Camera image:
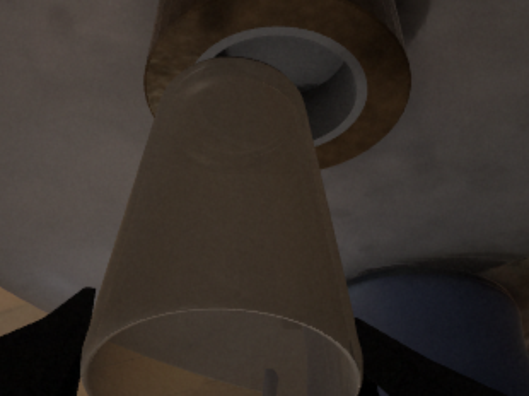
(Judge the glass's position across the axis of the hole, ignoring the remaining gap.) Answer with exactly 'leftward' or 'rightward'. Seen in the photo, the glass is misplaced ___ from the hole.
leftward

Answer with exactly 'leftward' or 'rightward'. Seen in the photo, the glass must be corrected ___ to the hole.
rightward

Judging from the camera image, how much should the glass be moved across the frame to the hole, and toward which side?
16.2 mm toward the right

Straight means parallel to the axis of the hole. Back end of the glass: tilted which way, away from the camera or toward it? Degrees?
Toward the camera, 7°

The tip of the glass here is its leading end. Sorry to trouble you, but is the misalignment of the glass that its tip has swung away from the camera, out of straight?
Yes

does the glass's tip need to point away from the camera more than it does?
no

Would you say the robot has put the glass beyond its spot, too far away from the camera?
Yes
